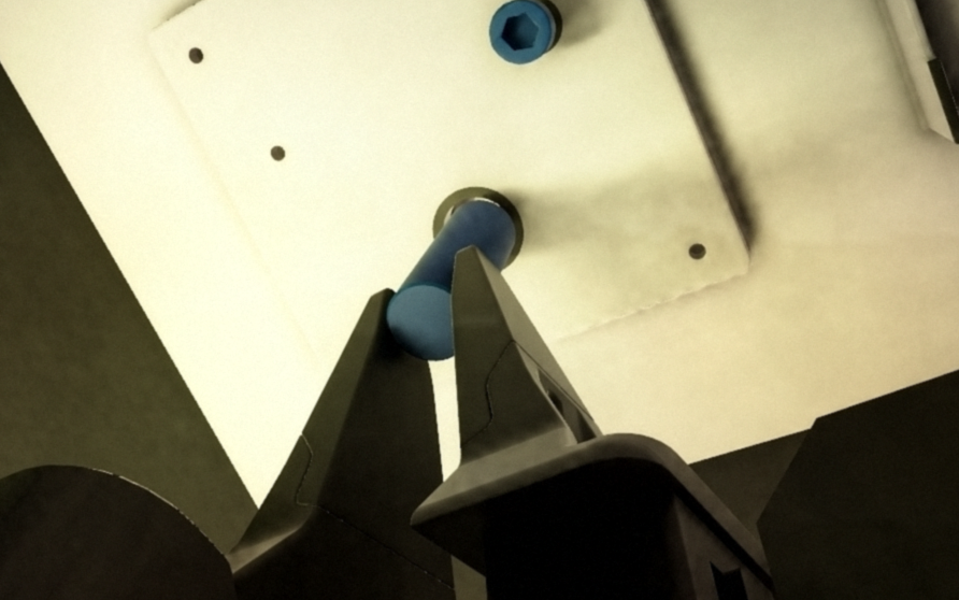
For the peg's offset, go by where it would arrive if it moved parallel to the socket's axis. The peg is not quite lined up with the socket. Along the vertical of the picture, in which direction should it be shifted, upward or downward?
Downward
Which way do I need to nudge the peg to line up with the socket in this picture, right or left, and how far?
Left, 2.2 mm
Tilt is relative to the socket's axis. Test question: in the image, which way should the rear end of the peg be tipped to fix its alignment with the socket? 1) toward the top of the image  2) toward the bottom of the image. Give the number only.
1
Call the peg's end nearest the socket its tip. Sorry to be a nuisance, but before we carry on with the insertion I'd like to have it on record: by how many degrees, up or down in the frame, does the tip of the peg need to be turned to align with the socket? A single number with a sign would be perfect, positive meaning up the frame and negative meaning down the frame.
-4°
